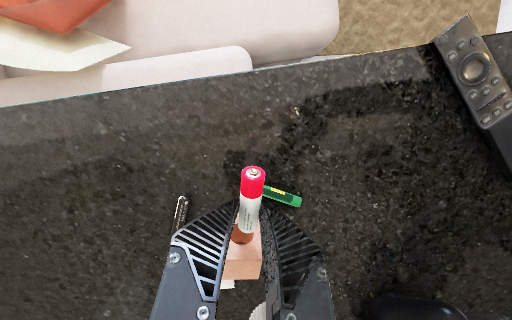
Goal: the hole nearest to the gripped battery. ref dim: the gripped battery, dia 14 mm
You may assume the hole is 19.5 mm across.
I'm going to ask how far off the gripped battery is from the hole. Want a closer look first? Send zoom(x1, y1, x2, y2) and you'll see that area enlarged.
zoom(170, 150, 310, 290)
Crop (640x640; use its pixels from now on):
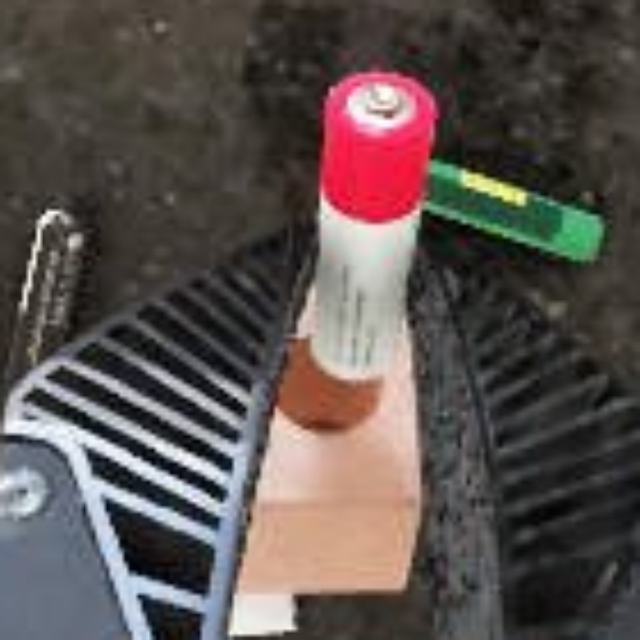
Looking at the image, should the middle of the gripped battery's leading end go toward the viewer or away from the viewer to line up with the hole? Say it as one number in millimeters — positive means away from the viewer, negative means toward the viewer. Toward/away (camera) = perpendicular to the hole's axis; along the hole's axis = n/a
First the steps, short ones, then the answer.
Leading end at (354, 344), hole at (327, 380)
Gap along the axis ≈ 19.4 mm
Pushed straight in, it lands at (348, 409)
Its miss has a component of 27.5 px toward the viewer
Scale that way ≈ 5.3 px/mm
Offset = 27.5 / 5.3 = 5.2 mm
Answer: 5.2
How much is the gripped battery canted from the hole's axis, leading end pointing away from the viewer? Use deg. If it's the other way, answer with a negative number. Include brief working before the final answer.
Leading end at (354, 344)
50 mm back along its center line: (382, 98)
If it were straight, that would be at (376, 116)
The difference has a component of 18.9 px away from the viewer
At about 5.46 px/mm, that's 18.9 / 5.46 = 3.5 mm
Its tail end leans asin(3.5 / 50) = 4° that way, so its leading end points toward the viewer
Answer: -4
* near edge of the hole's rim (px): (322, 433)
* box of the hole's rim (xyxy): [270, 332, 383, 433]
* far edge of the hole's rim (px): (331, 332)
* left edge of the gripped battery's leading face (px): (310, 340)
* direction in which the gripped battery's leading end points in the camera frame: [-0.09, 0.80, 0.59]
